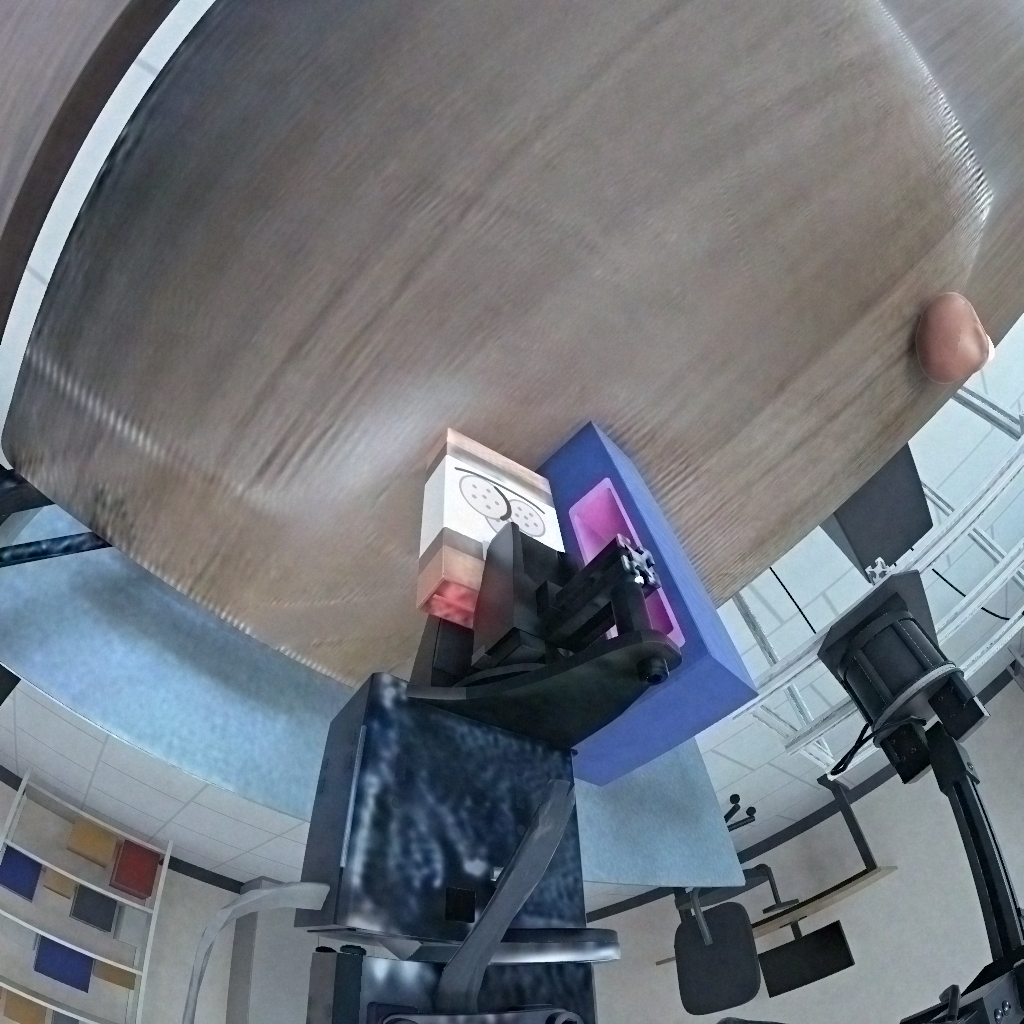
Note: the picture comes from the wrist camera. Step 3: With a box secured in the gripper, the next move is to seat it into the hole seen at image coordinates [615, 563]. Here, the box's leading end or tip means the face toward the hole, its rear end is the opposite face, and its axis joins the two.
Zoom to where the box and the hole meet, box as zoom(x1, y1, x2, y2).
zoom(280, 410, 690, 820)
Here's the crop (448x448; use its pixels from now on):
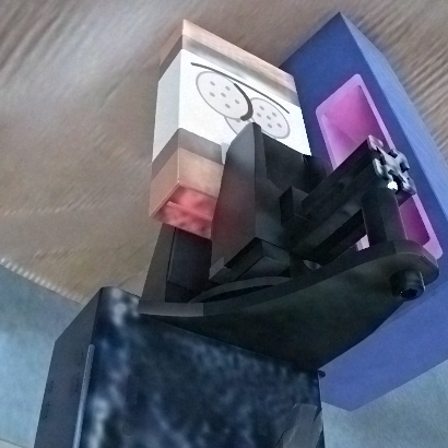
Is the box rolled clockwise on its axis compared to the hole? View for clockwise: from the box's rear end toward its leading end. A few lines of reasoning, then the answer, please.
Across its leading end, its midline runs from (280, 174) to (309, 144)
Matched to the hole, that would run from (280, 176) to (309, 143)
So it's rolled about 5° clockwise
=> yes
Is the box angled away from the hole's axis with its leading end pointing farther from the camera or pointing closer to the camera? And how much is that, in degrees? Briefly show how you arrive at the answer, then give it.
If it were straight, the box would be seen about 57° from end-on
It's seen about 59° from end-on
Its rear end leans 59 - 57 = 2° farther from the camera, so its leading end points closer to the camera
=> 2° closer
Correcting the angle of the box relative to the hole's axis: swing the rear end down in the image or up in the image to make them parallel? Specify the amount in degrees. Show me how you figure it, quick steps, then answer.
Leading end at (294, 160)
30 mm back along its center line: (215, 124)
If it were straight, that would be at (226, 108)
The difference has a component of 19.3 px down in the image
At about 3.35 px/mm, that's 19.3 / 3.35 = 5.8 mm
Its rear end leans asin(5.8 / 30) = 11° that way, so its leading end points up in the image
=> 11° up
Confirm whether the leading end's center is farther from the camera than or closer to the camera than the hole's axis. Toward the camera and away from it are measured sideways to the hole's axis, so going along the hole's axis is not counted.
farther
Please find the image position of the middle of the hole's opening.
(366, 167)
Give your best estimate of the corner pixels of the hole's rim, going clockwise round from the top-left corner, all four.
(320, 116), (359, 83), (431, 240), (373, 280)
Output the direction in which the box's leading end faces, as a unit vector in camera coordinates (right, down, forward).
[0.82, 0.39, 0.42]
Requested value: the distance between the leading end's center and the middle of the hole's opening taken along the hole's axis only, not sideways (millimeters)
15.2
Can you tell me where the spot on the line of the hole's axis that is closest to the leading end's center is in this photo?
(336, 142)
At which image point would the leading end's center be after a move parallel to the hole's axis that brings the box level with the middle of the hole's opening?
(325, 182)
